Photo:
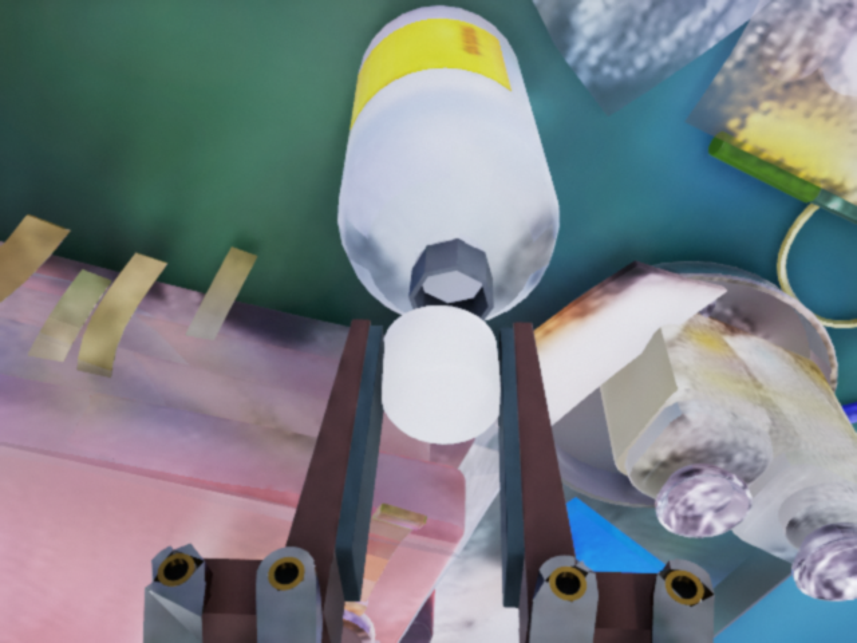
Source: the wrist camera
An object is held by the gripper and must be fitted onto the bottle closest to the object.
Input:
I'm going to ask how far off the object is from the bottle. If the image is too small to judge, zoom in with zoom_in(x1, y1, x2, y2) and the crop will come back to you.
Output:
zoom_in(330, 210, 560, 440)
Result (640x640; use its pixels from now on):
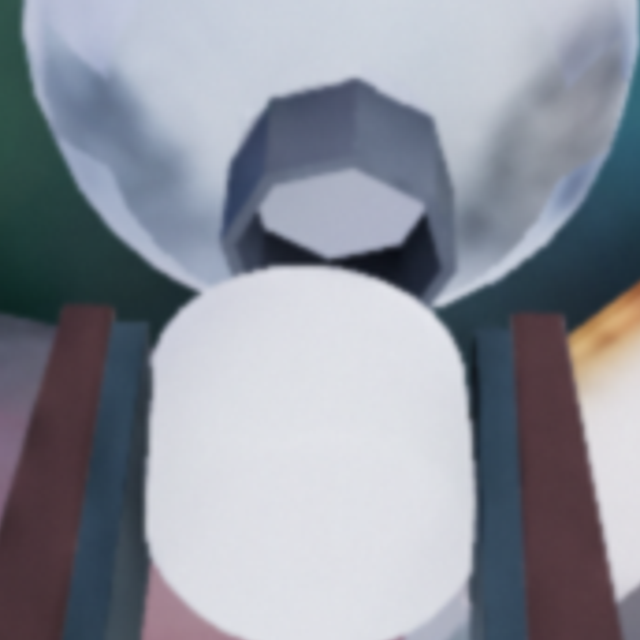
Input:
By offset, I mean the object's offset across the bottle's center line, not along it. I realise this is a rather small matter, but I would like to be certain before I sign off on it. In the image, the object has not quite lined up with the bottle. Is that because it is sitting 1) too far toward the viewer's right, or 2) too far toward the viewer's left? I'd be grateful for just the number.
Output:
2
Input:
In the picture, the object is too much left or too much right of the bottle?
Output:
Too much left
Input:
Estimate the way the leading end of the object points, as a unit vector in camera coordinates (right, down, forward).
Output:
[0.04, -0.66, 0.75]
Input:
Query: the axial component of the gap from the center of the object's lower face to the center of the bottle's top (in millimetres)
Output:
24.8
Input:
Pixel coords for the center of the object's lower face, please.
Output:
(307, 387)
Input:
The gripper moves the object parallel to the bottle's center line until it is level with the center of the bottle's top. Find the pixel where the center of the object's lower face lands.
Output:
(315, 231)
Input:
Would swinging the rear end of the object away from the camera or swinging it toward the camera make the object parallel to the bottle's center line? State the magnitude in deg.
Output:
5° toward
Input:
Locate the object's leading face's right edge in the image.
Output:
(466, 394)
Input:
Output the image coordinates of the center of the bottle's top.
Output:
(337, 257)
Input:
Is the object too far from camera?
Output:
No
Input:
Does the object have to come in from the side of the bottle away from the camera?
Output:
No
